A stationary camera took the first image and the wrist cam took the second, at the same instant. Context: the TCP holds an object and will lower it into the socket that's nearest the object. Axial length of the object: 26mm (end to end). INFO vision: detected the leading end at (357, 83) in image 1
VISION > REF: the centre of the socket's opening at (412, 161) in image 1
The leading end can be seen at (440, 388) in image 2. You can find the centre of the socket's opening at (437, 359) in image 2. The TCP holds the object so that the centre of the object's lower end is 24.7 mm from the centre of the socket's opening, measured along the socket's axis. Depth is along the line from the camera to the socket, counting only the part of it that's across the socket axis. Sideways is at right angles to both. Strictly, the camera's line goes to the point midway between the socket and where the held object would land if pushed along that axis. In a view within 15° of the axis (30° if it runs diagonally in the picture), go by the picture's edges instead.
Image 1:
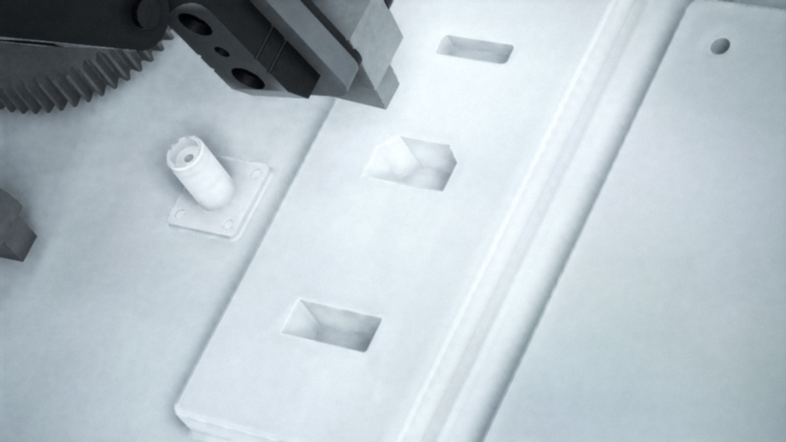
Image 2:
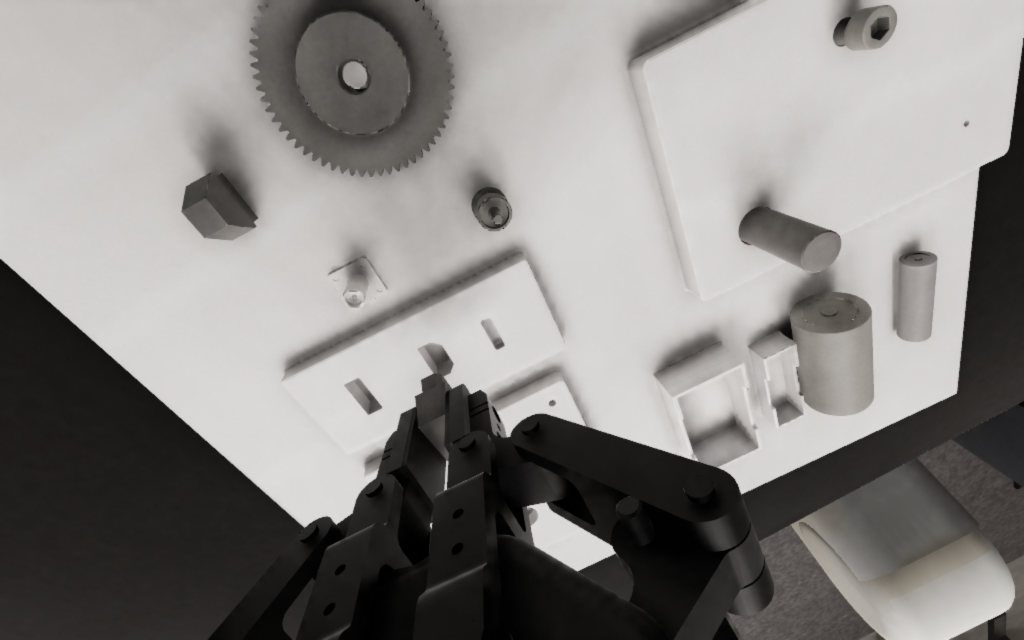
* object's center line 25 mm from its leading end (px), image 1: (314, 4)
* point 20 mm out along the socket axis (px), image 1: (371, 102)
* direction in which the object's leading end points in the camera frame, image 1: [0.29, 0.52, 0.80]
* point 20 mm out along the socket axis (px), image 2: (439, 385)
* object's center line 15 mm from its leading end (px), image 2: (444, 415)
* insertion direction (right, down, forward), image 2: [-0.19, -0.45, 0.87]
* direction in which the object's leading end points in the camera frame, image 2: [-0.24, -0.54, 0.81]
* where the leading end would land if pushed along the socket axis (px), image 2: (437, 356)
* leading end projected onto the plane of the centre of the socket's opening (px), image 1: (408, 156)

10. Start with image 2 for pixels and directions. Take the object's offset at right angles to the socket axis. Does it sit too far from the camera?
No.

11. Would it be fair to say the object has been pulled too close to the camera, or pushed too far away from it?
pulled

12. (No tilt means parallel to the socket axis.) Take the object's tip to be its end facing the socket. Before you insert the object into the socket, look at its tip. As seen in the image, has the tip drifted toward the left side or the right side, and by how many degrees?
The left side, 3 degrees

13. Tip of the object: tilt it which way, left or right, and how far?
3° to the right

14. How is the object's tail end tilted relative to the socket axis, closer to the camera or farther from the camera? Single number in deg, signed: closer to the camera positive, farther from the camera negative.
-6

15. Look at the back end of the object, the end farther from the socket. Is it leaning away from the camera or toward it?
Away
